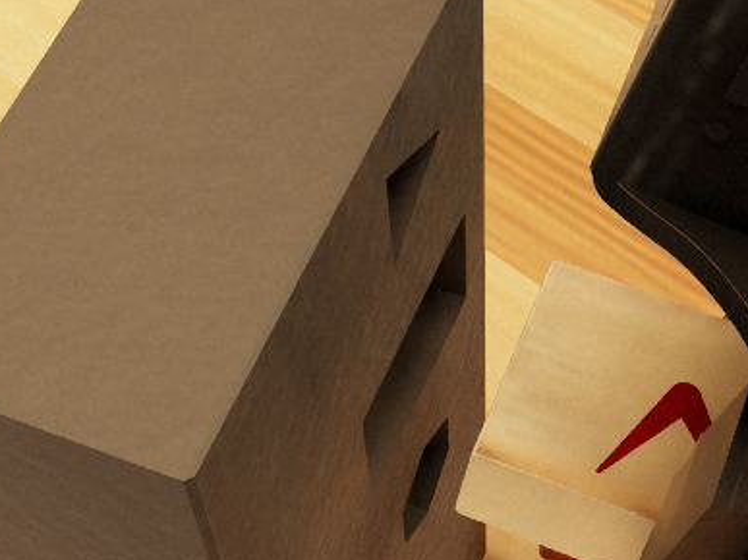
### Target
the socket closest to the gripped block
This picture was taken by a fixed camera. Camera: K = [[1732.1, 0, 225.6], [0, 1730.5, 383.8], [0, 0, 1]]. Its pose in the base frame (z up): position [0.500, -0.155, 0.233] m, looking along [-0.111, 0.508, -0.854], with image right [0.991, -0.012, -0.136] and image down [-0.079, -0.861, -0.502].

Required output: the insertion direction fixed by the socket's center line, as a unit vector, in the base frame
[-0.90, 0.44, 0.00]
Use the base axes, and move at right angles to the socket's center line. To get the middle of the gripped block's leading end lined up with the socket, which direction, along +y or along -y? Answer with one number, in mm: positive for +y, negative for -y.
0
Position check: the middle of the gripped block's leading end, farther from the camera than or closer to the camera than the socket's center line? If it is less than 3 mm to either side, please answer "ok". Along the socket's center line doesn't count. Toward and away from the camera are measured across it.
ok
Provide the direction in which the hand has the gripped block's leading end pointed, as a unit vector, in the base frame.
[-0.90, 0.42, 0.12]
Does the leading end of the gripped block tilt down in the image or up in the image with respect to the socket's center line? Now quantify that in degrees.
up, 2°
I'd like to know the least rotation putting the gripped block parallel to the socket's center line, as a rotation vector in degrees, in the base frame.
[-3, -6, -1]
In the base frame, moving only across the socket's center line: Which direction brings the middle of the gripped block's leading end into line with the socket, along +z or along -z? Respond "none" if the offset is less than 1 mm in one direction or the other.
none
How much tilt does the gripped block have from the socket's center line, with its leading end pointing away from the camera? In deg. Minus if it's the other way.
-7
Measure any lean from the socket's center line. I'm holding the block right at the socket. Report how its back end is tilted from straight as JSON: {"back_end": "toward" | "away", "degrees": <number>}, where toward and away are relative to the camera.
{"back_end": "away", "degrees": 7}
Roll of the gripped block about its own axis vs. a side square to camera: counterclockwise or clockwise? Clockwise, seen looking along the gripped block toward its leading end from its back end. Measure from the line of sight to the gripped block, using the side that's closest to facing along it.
clockwise
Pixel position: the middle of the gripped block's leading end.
[501, 384]
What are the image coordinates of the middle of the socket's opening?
[418, 355]
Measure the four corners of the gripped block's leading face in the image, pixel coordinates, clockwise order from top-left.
[550, 256], [530, 325], [452, 511], [467, 450]
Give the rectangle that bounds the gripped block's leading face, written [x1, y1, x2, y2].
[452, 256, 550, 511]
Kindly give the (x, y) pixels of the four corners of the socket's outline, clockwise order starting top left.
[465, 211], [466, 297], [371, 498], [362, 422]
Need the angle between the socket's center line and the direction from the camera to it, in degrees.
77°
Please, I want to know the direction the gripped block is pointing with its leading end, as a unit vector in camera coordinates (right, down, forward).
[-0.91, -0.35, 0.21]
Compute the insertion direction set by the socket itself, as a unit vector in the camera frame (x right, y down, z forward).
[-0.89, -0.31, 0.32]
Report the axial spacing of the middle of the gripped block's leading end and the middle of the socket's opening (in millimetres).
11 mm
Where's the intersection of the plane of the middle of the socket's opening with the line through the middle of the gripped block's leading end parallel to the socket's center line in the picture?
[417, 356]
